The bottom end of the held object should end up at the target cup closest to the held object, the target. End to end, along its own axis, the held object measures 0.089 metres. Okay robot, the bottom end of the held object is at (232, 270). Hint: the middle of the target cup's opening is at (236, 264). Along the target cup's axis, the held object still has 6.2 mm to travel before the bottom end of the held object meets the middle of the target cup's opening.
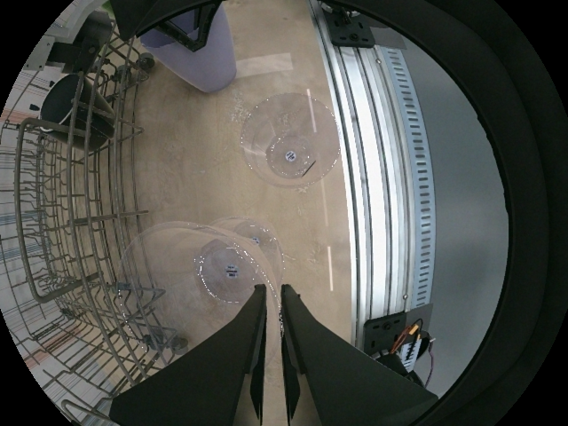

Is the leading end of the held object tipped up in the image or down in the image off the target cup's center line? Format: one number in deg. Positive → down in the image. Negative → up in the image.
7
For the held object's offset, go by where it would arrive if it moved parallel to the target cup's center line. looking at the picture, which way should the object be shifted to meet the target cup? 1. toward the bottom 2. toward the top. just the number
2
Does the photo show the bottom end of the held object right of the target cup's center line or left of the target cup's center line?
left
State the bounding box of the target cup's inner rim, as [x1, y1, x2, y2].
[195, 219, 281, 304]
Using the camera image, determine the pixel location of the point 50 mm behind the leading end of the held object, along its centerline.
(213, 290)
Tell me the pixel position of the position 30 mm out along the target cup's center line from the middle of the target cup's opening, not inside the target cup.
(225, 278)
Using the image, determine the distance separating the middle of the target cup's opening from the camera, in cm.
17.8 cm
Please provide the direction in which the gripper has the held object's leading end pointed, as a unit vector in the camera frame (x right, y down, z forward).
[-0.01, 0.03, 1.00]
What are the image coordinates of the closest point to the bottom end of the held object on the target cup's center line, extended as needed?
(234, 267)
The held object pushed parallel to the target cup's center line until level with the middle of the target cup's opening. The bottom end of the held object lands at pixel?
(234, 267)
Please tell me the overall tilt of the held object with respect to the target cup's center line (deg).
7°
